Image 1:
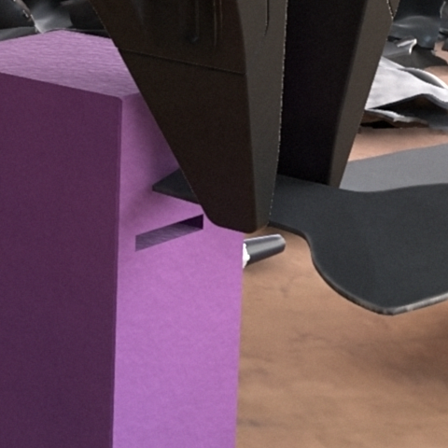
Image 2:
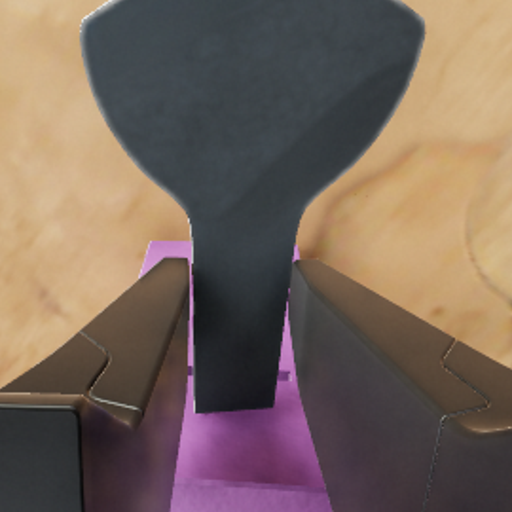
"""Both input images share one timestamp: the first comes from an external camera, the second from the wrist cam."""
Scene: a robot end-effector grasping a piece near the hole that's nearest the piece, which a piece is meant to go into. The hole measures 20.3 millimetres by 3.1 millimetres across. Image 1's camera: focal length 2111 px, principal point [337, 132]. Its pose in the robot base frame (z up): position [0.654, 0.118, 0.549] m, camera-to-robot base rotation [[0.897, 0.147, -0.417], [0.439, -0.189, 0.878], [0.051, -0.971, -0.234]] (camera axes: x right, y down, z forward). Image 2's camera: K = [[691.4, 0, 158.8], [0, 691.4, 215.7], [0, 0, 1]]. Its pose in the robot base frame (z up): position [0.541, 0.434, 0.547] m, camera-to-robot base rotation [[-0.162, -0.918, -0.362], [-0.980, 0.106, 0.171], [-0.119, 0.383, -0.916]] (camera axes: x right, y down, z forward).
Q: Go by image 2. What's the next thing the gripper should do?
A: Roll the piece 13° clockwise, as seen from its rear end. Shift the piece 11.5 mm away from the camera. Then guide it straight in.
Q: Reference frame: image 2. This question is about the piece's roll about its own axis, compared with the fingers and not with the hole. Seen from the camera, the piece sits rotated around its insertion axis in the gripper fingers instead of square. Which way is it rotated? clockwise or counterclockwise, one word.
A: counterclockwise
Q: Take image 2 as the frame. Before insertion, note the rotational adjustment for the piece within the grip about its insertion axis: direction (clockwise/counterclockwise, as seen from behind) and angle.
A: Clockwise, 8°
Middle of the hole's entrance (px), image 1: [170, 232]
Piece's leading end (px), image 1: [175, 173]
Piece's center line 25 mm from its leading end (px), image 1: [283, 201]
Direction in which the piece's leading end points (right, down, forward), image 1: [-0.81, -0.19, 0.56]
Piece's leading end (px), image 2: [233, 409]
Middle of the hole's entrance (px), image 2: [235, 373]
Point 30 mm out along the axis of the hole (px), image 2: [238, 226]
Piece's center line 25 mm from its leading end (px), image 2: [241, 279]
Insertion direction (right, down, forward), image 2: [0.03, 0.92, 0.38]
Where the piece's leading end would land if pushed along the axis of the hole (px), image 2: [233, 412]
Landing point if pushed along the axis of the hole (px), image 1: [172, 172]
